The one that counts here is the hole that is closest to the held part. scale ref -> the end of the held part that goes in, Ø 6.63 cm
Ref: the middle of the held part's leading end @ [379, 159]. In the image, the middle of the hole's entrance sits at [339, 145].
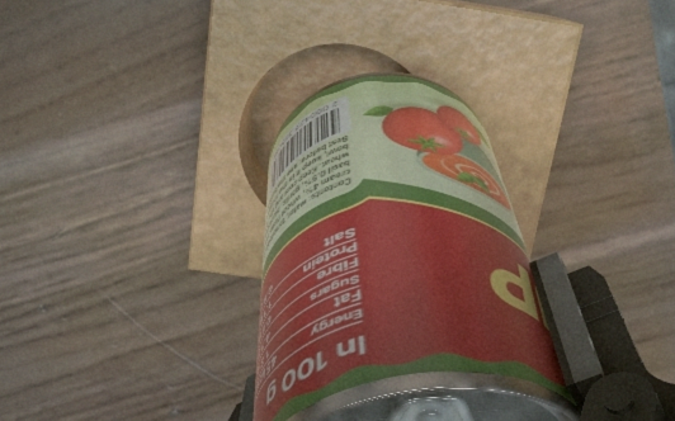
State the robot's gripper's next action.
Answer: Swing the held part's tail end 4° left and 23° toward the top of the picture, pivoting on its leading end. Shift the held part 13.3 mm left and 0.9 mm toward the bottom of the picture. Then push it straight in.
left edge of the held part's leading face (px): [274, 165]
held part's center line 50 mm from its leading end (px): [396, 284]
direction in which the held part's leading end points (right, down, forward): [-0.10, -0.63, 0.77]
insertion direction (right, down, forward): [-0.03, -0.27, 0.96]
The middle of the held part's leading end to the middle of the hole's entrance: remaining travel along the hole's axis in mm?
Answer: Unclear when looking along the axis: about 12 to 36 mm. A look from the side would help.
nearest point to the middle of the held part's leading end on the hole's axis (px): [336, 162]
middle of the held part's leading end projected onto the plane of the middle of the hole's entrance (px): [379, 142]
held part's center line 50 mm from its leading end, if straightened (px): [380, 215]
